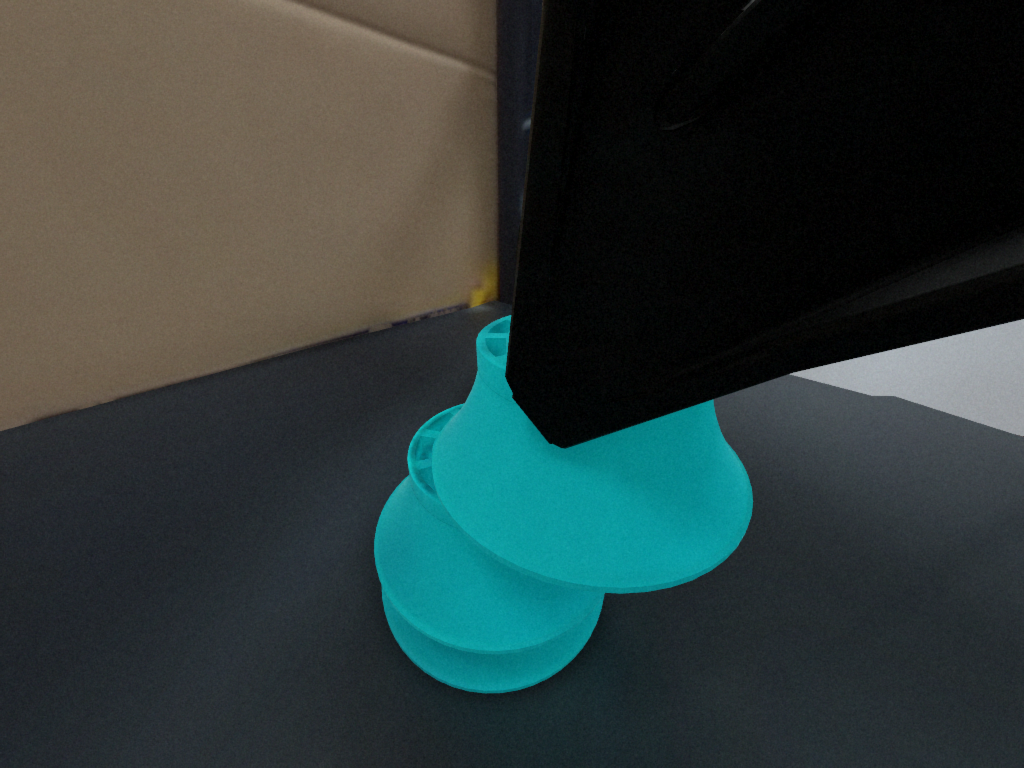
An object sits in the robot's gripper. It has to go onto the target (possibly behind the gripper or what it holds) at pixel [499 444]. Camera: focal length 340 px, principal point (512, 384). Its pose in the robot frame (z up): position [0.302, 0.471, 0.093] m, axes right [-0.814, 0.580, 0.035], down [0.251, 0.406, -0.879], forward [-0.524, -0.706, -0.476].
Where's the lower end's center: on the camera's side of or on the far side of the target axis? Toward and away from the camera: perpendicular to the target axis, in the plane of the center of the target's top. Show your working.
Lower end at (580, 448), target at (499, 444)
Gap along the axis ≈ 4.2 mm
Pushed straight on, it lands at (577, 462)
Its miss has a component of 9.5 px towards the camera
Scale that way ≈ 2.83 px/mm
Offset = 9.5 / 2.83 = 3.4 mm
=> Camera's side
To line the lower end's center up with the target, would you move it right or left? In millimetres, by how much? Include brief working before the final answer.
Lower end at (580, 448), target at (499, 444)
Gap along the axis ≈ 4.2 mm
Pushed straight on, it lands at (577, 462)
Its miss has a component of 79.4 px right
Scale that way ≈ 4.37 px/mm
Offset = 79.4 / 4.37 = 18.2 mm
=> 18.2 mm left
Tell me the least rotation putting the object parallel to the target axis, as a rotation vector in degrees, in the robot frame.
[-2, -2, 0]
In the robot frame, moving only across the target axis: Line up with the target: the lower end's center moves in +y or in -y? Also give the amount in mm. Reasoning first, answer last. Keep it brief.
Move right ≈ -18.2 mm, along [-0.74, 0.68, 0.00]
Move away from the camera ≈ 3.4 mm, along [-0.68, -0.74, 0.00]
y: -18.2 × 0.68 + 3.4 × -0.74 = -14.9 mm
=> 14.9 mm -y
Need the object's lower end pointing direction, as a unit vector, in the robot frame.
[-0.03, 0.04, -1.00]
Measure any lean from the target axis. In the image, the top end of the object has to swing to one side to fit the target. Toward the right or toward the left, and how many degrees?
Toward the right, 3°
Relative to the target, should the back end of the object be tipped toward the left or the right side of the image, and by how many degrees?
Toward the right side, 3 degrees
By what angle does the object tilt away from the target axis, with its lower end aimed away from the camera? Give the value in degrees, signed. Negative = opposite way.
-1
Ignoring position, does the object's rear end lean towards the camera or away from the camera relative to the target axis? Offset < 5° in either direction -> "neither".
neither
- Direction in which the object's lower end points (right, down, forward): [0.01, 0.89, 0.46]
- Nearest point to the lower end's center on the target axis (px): (499, 430)
